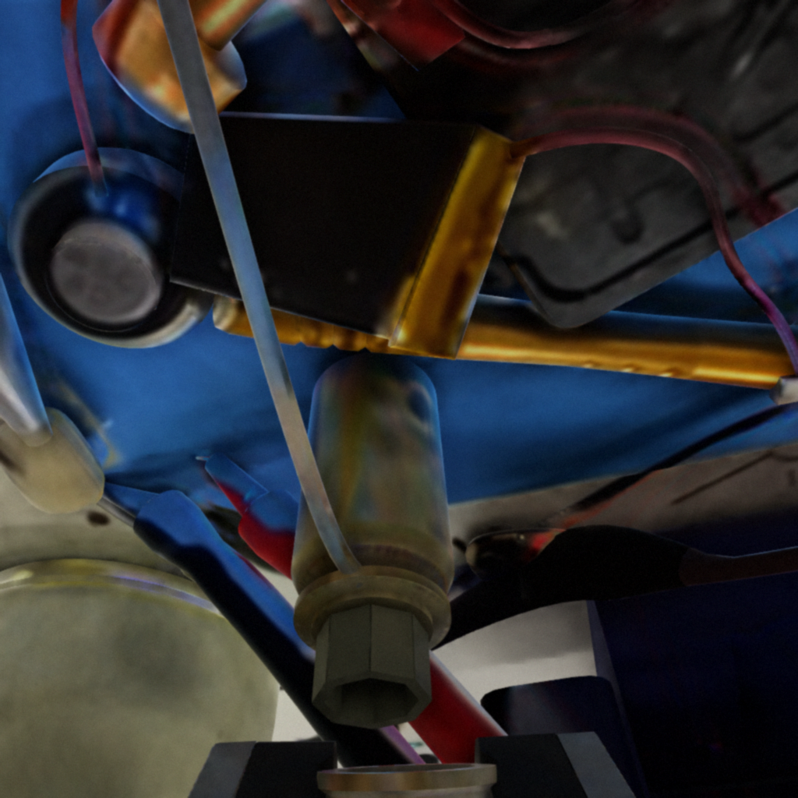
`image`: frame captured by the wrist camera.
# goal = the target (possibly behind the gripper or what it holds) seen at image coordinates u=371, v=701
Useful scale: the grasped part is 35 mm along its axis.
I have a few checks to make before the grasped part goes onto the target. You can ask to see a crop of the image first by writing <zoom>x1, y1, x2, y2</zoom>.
<zoom>250, 468, 580, 798</zoom>
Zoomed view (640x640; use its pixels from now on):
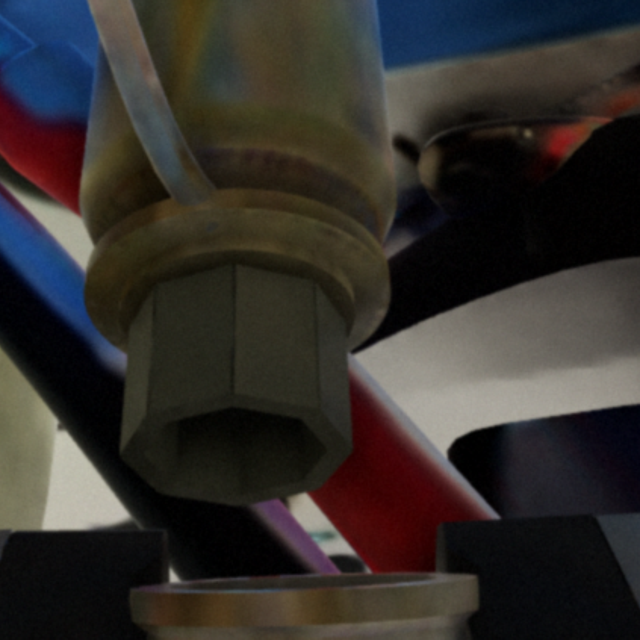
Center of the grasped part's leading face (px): [303, 581]
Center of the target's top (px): [236, 453]
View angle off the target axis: 63.9°
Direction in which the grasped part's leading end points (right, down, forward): [-0.03, -0.89, 0.45]
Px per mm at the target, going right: 16.9
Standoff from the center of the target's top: 6.2 mm
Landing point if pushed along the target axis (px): [300, 472]

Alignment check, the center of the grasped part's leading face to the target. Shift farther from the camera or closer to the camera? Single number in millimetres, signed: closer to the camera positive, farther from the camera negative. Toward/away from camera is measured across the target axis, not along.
2.6

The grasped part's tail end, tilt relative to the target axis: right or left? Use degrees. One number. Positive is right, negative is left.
0.8

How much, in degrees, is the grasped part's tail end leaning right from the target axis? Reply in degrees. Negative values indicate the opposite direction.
0.8

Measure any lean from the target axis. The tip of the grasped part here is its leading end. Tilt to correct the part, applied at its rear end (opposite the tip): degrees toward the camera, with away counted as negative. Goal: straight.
23.8°

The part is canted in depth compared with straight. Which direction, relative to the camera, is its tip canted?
Toward the camera
